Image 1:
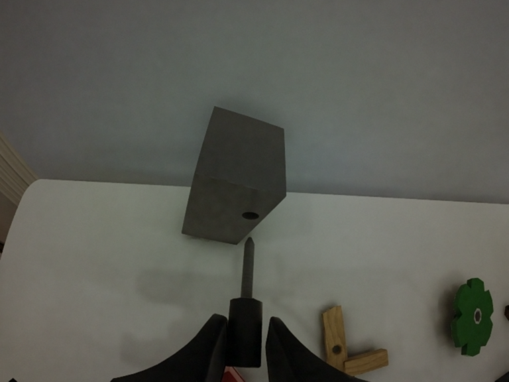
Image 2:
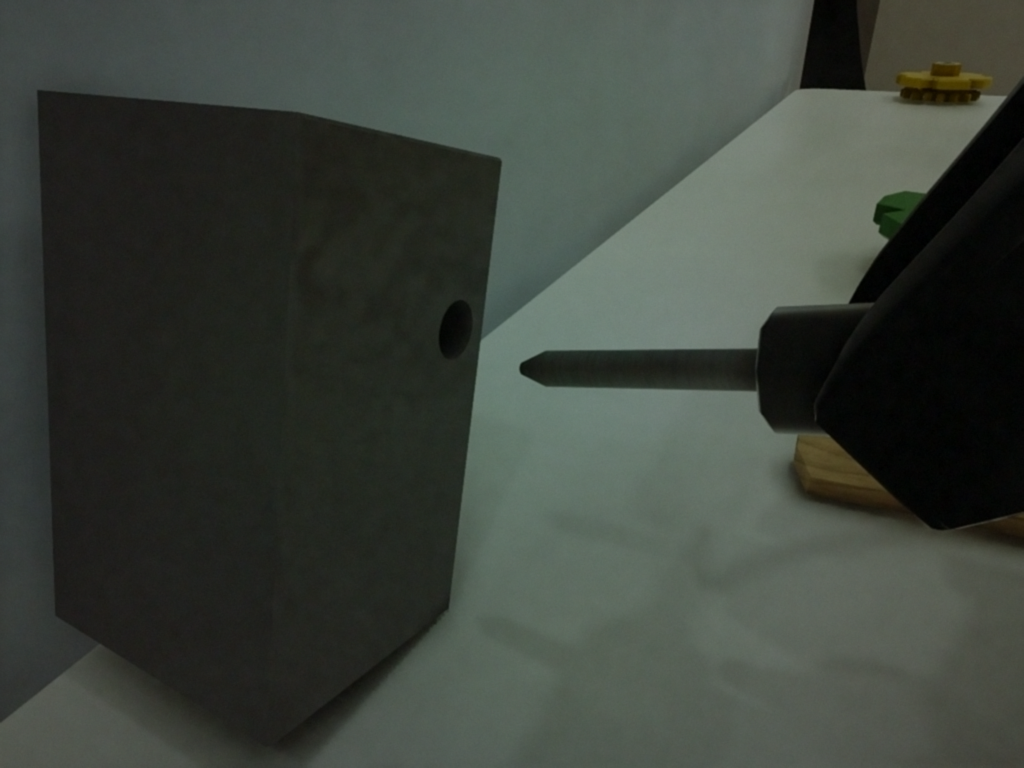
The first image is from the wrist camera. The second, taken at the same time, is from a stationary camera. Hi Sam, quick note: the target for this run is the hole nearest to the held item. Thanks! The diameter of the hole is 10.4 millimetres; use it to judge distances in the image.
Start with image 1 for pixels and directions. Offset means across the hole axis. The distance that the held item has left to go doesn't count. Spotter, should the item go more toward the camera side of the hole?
Yes

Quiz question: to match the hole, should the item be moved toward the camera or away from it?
Toward it

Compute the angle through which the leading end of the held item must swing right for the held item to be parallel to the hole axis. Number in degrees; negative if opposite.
0

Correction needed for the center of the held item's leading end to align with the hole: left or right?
Left

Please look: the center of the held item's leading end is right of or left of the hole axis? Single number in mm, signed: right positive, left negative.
1

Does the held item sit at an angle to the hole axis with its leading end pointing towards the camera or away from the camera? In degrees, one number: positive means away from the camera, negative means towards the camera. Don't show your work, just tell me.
14
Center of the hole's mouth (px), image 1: (250, 215)
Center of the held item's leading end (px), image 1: (250, 237)
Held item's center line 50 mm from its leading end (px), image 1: (244, 320)
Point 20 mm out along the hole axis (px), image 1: (248, 247)
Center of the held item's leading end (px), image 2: (521, 368)
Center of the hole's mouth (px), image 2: (456, 330)
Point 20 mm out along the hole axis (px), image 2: (561, 354)
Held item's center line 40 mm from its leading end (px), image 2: (768, 370)
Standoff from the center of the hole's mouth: 12 mm
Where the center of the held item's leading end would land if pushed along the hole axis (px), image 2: (460, 353)
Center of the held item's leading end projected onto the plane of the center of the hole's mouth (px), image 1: (251, 219)

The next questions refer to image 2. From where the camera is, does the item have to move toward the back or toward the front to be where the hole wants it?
front

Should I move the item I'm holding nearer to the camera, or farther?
I should move it nearer.

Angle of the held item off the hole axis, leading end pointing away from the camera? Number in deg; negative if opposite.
7

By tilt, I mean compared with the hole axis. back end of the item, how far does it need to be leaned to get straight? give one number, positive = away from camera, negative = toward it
+7°
